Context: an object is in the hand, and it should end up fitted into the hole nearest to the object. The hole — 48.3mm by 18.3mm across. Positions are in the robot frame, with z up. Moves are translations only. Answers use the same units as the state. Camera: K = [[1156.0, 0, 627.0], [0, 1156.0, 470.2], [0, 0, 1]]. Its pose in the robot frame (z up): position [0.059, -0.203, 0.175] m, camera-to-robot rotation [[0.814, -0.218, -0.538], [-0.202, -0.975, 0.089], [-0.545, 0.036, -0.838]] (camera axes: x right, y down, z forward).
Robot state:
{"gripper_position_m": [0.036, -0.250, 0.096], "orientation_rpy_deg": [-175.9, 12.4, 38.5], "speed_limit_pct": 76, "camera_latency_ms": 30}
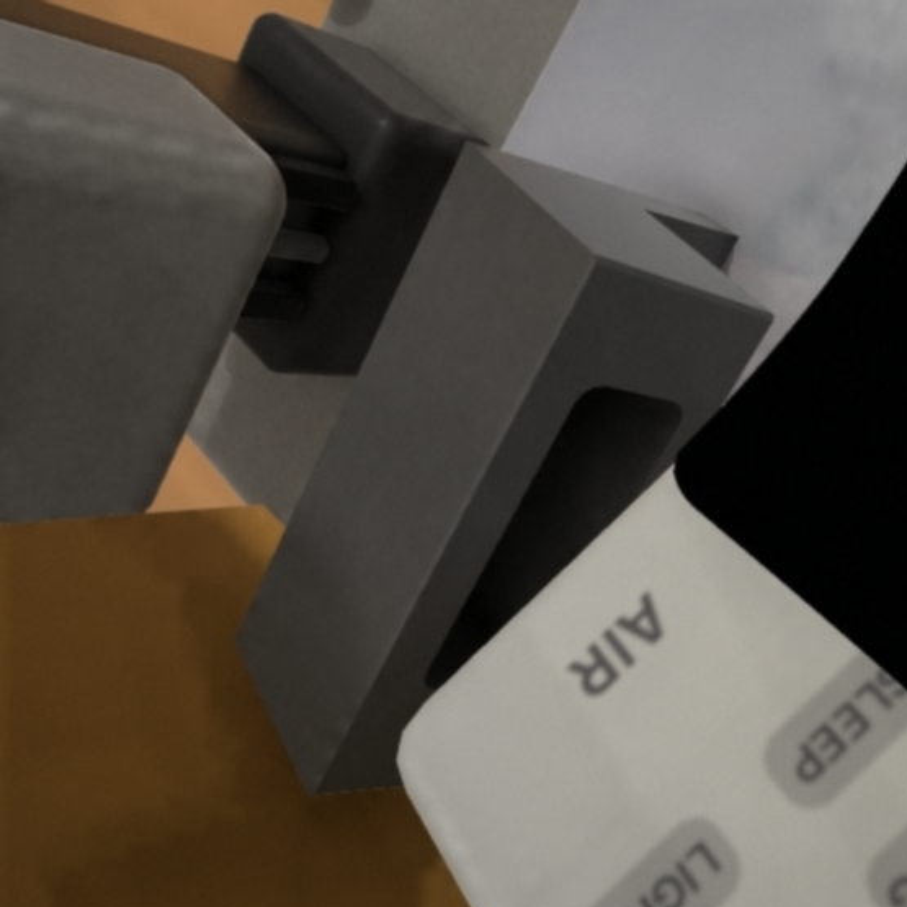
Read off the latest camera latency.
30 ms

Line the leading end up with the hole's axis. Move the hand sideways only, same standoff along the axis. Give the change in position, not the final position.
[-0.008, -0.015, -0.022]
